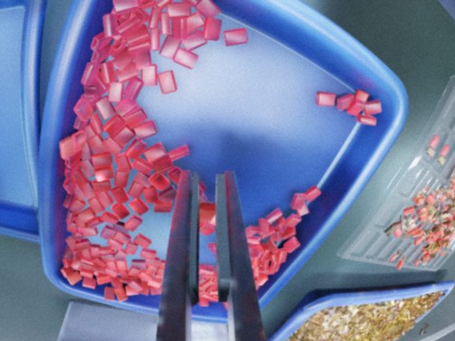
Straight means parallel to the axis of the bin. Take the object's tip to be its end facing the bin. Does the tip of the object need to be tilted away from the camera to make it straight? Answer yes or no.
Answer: yes

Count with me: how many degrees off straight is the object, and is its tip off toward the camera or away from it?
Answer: 24 degrees, toward the camera.

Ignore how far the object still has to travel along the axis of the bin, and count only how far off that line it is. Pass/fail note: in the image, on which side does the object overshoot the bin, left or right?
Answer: Right

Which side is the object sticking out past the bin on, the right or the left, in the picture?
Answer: right

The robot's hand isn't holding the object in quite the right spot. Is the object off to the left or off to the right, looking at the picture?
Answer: It's off to the right.

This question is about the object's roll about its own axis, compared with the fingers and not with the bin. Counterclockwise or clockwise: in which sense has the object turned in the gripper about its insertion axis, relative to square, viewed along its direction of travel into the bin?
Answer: Clockwise

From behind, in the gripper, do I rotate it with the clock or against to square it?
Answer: against

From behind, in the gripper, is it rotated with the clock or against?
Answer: with

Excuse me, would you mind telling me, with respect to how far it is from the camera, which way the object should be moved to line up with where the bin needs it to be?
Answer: Farther from the camera

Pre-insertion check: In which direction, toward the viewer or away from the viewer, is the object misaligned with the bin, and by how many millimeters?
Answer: Toward the viewer, 21.9 mm
